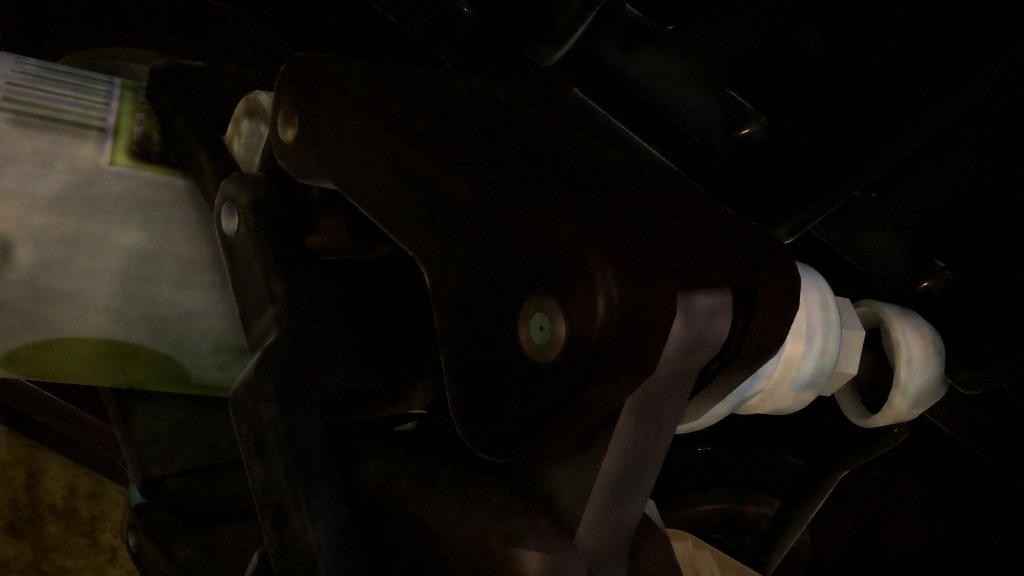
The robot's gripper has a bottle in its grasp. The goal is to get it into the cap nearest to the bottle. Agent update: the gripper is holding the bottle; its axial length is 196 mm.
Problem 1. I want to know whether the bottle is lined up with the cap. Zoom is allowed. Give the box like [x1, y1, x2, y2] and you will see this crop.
[730, 220, 960, 450]
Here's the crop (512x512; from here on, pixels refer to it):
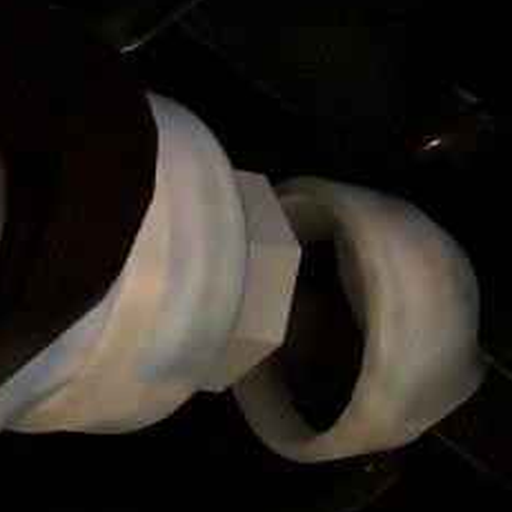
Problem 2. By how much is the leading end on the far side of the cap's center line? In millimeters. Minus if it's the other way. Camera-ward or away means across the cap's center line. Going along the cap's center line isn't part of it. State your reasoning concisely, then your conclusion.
Leading end at (210, 275), cap at (292, 317)
Gap along the axis ≈ 8.5 mm
Pushed straight in, it lands at (279, 278)
Its miss has a component of 13.7 px away from the camera
Scale that way ≈ 4.99 px/mm
Offset = 13.7 / 4.99 = 2.7 mm
Answer: 2.7
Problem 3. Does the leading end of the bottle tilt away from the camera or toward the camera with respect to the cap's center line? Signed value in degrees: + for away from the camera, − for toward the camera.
15
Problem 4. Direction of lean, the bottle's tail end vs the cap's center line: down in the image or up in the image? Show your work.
Leading end at (210, 275)
10 mm back along its center line: (142, 265)
If it were straight, that would be at (127, 273)
The difference has a component of 7.8 px up in the image
At about 9.04 px/mm, that's 7.8 / 9.04 = 0.9 mm
Its tail end leans asin(0.9 / 10) = 5° that way, so its leading end points down in the image
Answer: Up
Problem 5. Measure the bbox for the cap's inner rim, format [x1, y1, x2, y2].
[227, 194, 367, 441]
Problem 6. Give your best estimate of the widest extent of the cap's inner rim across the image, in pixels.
248 px
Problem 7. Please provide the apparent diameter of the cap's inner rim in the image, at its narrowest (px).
139 px
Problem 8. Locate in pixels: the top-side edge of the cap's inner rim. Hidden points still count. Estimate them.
(294, 193)
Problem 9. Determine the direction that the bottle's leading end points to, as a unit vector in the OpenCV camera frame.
[0.89, 0.14, 0.43]
